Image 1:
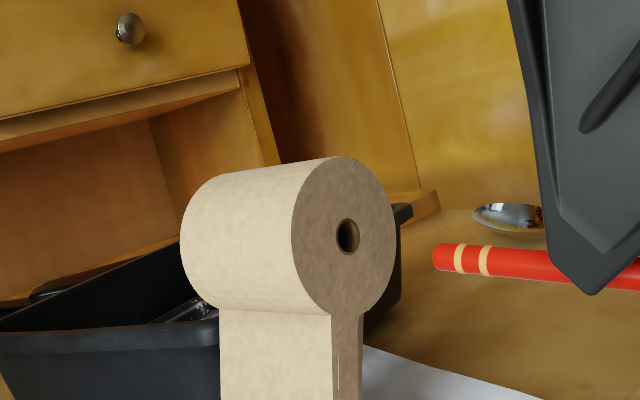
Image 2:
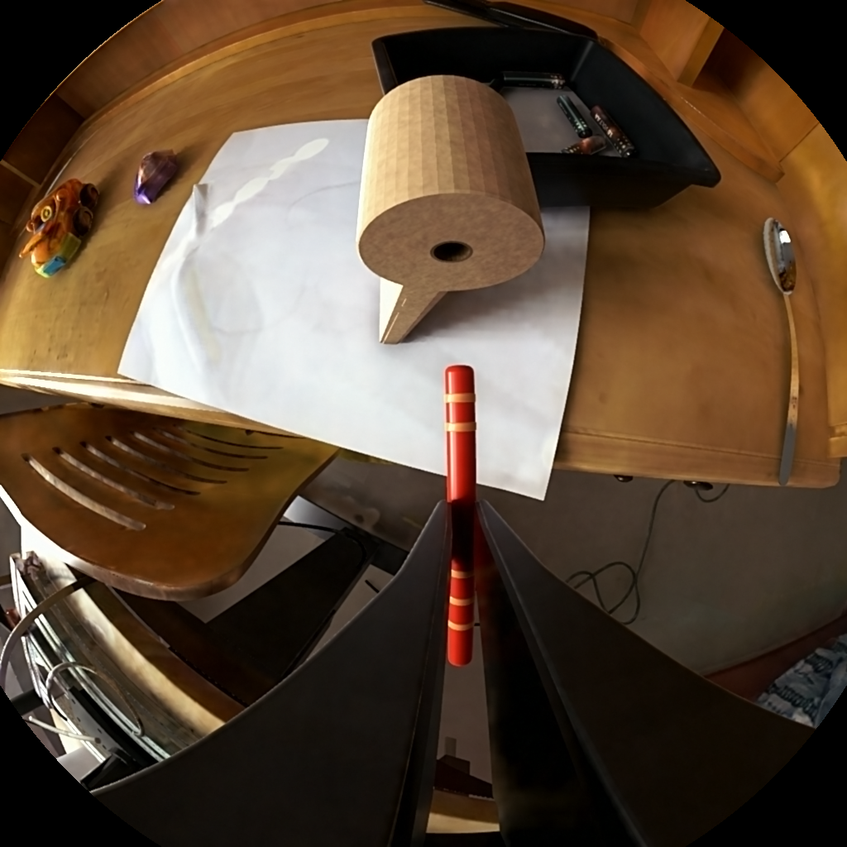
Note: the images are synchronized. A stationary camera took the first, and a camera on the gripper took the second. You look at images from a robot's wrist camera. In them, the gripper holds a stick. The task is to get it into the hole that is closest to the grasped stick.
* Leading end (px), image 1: [437, 256]
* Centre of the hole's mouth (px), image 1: [348, 236]
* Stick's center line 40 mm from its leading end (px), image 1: [595, 270]
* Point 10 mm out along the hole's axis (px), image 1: [375, 235]
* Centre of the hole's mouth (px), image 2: [451, 252]
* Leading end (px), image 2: [459, 366]
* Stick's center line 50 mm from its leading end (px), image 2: [462, 562]
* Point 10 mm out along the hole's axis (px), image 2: [453, 287]
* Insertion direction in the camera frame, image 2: [-0.02, -1.00, 0.06]
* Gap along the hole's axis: 28 mm
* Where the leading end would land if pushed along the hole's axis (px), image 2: [454, 265]
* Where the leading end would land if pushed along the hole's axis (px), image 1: [354, 257]

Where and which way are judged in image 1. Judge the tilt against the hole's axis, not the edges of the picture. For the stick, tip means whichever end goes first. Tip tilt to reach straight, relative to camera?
2° away from the camera.

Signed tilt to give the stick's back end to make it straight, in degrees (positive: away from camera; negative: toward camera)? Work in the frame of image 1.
-2°

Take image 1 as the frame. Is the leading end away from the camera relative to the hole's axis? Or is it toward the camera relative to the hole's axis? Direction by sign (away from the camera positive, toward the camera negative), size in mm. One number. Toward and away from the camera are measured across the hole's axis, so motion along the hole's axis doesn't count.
3

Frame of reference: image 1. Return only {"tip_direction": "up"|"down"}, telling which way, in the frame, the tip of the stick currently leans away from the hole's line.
{"tip_direction": "up"}

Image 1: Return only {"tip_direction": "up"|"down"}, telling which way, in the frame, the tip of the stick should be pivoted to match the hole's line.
{"tip_direction": "down"}
